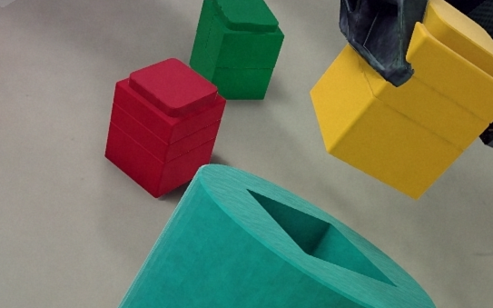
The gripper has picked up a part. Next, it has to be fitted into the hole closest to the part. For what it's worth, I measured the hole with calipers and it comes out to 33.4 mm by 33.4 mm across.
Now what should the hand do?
Swing the part's rear end 8 deg left and 16 deg farther from the camera, pivoting on its leading end. Roll it 13 deg counterclockwise, as seen from its rear end. Move the part 3.9 mm right and 22.6 mm closer to the camera. Then push it straight in.
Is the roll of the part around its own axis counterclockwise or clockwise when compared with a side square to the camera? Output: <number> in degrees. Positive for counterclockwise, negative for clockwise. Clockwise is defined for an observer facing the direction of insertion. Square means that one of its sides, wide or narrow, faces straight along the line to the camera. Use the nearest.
+31
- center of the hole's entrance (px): (320, 237)
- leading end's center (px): (361, 144)
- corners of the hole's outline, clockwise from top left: (244, 187), (331, 224), (398, 287), (305, 253)
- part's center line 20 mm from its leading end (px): (407, 91)
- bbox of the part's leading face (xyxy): [309, 91, 417, 201]
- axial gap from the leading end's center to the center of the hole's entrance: 24.3 mm
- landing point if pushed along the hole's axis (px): (317, 215)
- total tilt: 18 deg
